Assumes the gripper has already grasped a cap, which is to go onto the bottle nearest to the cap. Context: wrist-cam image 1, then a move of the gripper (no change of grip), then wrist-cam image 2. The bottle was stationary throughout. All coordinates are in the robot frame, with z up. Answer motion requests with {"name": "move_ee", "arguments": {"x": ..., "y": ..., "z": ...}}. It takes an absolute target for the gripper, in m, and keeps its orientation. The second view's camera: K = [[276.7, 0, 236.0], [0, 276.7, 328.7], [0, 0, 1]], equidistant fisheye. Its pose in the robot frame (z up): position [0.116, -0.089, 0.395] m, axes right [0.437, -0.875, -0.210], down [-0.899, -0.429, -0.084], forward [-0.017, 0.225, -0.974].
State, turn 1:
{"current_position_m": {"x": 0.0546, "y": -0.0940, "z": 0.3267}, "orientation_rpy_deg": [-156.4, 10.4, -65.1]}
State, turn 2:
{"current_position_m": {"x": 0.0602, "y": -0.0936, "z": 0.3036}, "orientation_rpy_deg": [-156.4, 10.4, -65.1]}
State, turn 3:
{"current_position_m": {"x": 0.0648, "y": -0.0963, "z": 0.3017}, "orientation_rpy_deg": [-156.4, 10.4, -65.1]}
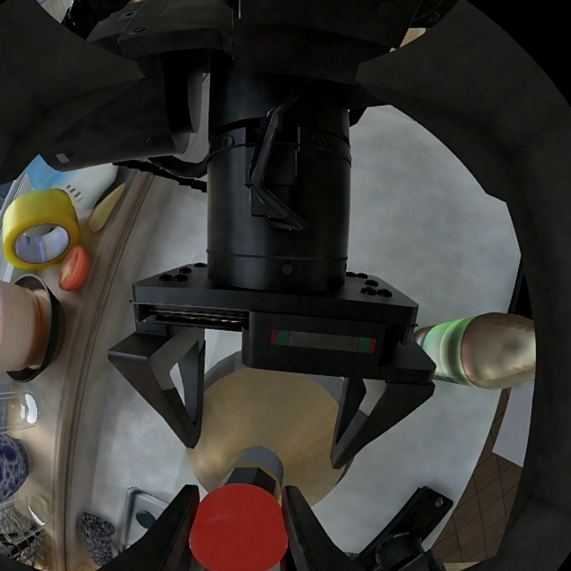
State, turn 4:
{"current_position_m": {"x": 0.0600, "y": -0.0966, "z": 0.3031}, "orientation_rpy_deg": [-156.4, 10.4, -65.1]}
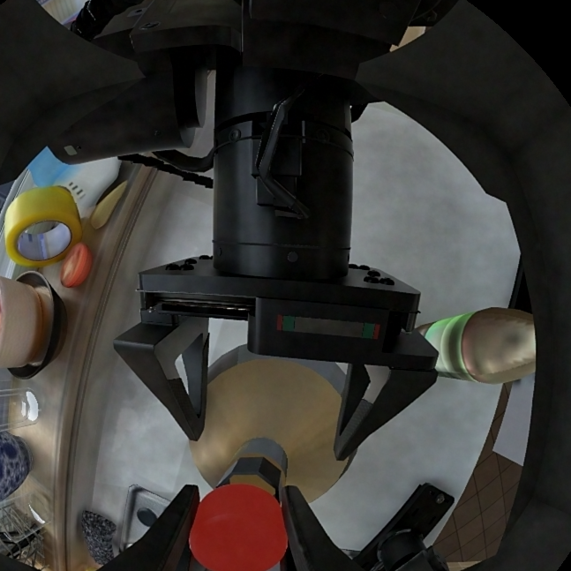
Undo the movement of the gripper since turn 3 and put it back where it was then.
{"name": "move_ee", "arguments": {"x": 0.0648, "y": -0.0963, "z": 0.3017}}
